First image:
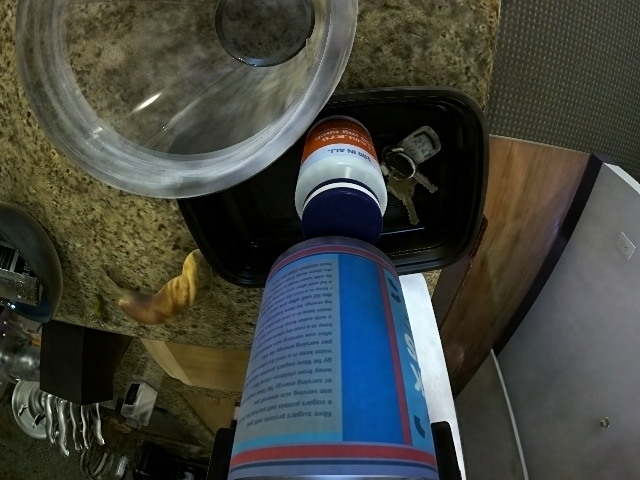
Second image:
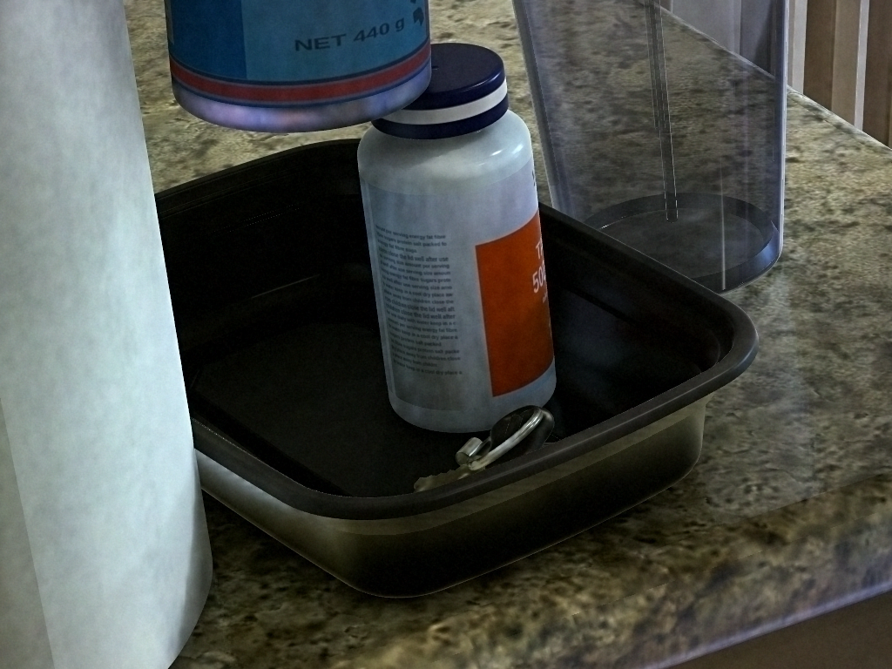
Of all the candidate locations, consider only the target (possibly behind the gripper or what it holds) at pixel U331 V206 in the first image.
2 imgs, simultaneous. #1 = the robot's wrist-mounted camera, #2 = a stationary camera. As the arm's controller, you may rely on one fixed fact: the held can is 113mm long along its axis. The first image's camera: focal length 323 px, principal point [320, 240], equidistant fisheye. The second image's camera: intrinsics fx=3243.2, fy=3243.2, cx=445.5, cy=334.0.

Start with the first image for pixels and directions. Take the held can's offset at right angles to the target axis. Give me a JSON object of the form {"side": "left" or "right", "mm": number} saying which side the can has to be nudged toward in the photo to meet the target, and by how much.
{"side": "left", "mm": 1.2}

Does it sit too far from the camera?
Yes.

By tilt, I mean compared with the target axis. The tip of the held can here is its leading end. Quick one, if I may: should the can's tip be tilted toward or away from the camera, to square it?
Toward

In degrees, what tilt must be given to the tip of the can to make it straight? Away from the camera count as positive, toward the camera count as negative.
-4°
